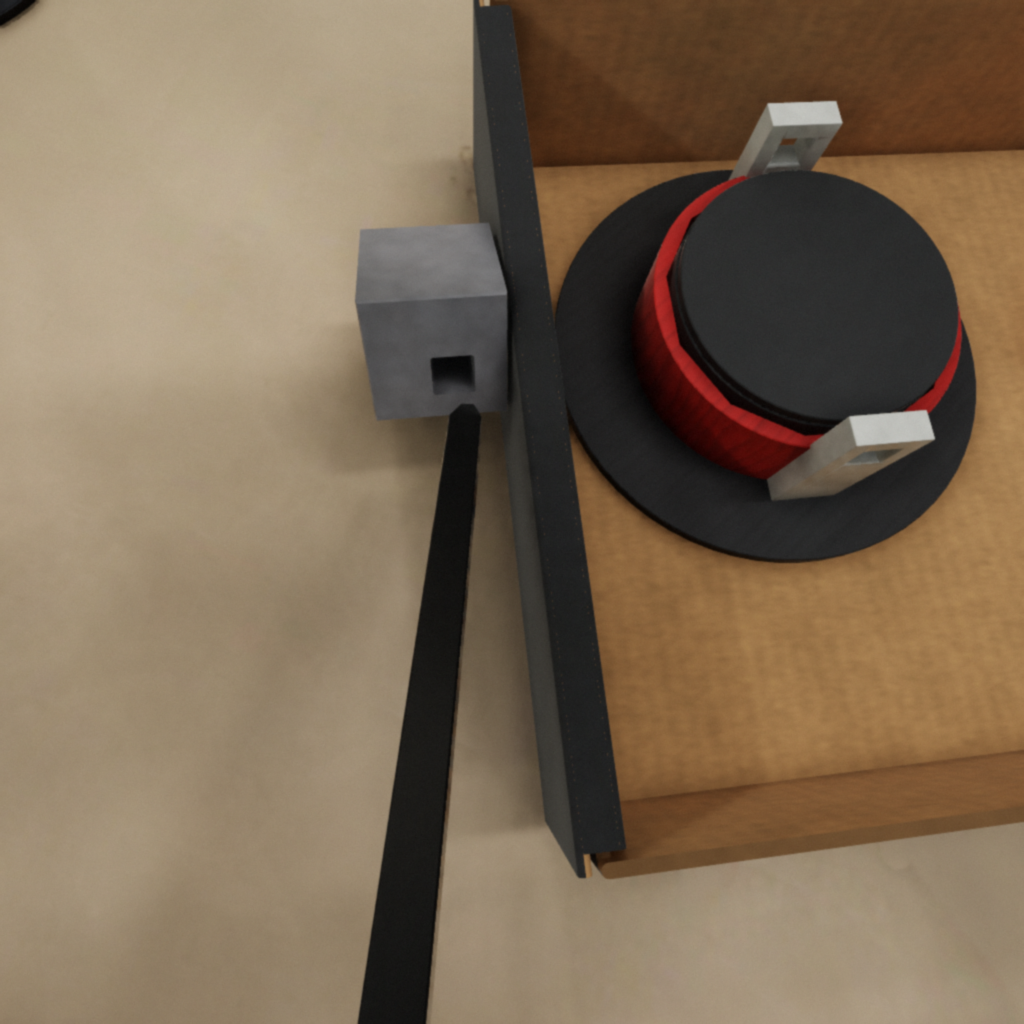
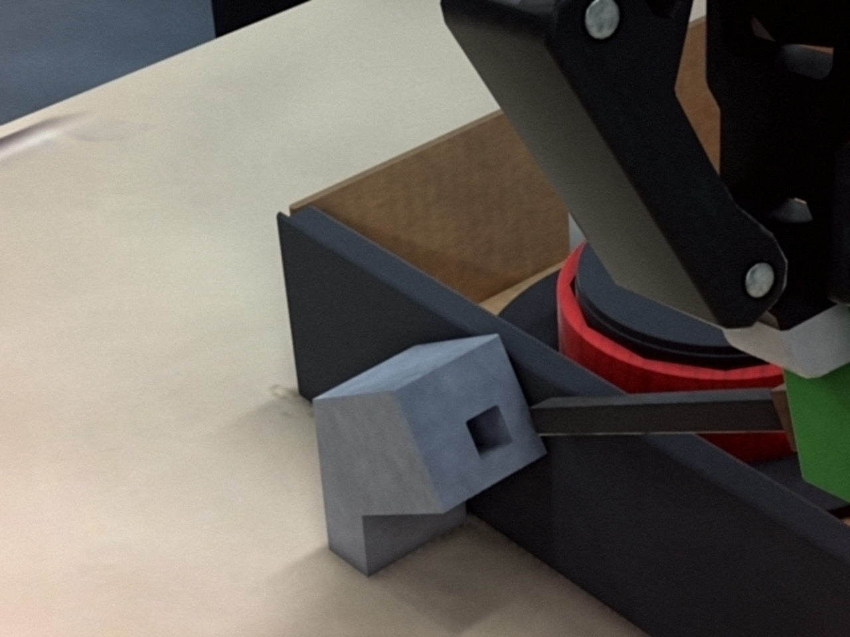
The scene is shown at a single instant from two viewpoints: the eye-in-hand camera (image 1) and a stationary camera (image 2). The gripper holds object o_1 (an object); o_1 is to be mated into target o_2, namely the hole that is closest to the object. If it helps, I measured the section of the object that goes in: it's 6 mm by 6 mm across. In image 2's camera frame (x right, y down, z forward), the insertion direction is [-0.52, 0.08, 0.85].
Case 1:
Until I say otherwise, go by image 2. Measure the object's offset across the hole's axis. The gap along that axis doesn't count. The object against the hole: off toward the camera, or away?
away

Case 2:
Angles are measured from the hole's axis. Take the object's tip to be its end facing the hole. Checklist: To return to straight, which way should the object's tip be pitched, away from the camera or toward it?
The tip should be pitched 9° toward the camera.

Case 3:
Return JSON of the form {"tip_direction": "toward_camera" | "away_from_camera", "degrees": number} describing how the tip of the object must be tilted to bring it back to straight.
{"tip_direction": "toward_camera", "degrees": 9}

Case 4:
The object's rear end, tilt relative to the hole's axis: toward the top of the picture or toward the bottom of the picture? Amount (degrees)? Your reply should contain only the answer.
Down, 1°

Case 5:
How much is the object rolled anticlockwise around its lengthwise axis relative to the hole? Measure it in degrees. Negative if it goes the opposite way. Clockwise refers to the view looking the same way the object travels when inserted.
-2

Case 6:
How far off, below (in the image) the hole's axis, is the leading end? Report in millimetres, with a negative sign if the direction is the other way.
-2.5

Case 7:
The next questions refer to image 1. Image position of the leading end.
(467, 409)

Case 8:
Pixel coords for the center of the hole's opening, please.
(453, 375)

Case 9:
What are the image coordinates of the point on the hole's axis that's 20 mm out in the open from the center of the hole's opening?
(460, 433)

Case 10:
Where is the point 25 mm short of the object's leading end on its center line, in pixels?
(457, 494)

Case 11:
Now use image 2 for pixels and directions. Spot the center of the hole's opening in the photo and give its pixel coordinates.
(489, 432)

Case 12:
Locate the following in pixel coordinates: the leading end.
(532, 416)

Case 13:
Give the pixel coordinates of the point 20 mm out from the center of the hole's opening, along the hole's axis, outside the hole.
(542, 428)

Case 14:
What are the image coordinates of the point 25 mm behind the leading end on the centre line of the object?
(586, 415)

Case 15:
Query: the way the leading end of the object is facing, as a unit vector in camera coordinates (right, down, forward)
[-0.39, 0.05, 0.92]

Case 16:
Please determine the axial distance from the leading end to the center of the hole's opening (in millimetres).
15.3 mm

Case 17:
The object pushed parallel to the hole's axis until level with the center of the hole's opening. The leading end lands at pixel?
(492, 420)

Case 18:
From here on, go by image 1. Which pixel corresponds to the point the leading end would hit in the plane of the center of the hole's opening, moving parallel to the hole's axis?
(461, 366)
